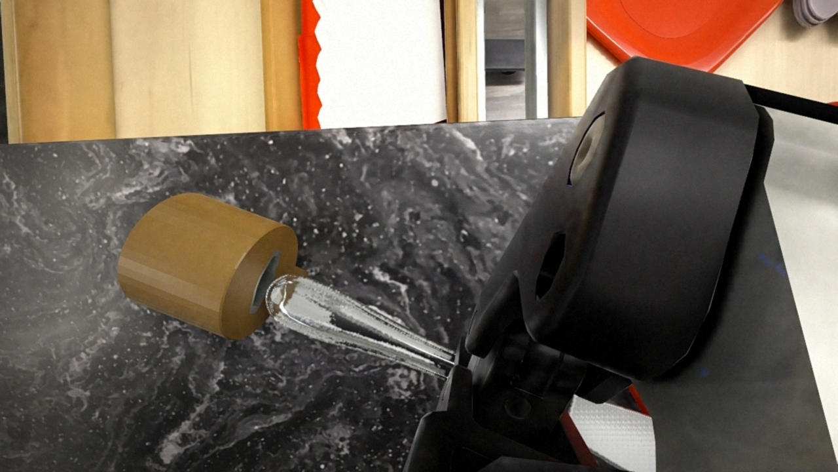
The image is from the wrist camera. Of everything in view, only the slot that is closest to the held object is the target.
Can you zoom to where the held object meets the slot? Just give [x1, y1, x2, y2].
[220, 180, 430, 390]
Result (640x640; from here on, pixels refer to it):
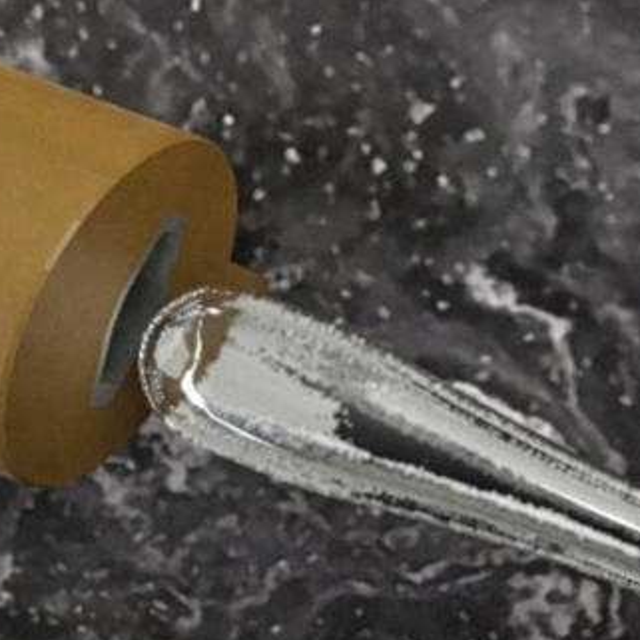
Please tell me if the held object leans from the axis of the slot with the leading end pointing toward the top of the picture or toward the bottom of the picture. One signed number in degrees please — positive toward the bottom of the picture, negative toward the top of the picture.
-1
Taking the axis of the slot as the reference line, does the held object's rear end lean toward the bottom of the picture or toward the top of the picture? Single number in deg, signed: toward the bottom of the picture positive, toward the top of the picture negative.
1
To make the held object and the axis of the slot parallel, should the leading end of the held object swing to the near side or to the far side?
Near side
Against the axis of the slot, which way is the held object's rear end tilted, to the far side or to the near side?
Near side
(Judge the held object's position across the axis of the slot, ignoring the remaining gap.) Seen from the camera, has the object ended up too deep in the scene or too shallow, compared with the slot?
Too deep
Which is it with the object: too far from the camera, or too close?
Too far from the camera, 1.8 mm.
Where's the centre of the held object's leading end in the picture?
[148, 333]
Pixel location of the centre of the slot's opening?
[138, 309]
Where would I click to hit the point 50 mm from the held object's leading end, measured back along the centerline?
[501, 480]
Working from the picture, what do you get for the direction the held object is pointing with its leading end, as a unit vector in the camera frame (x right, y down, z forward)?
[-0.93, -0.33, 0.16]
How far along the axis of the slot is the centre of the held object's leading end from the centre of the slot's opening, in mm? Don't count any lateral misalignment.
1.8 mm
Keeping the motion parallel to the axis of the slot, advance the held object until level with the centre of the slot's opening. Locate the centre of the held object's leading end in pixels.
[135, 329]
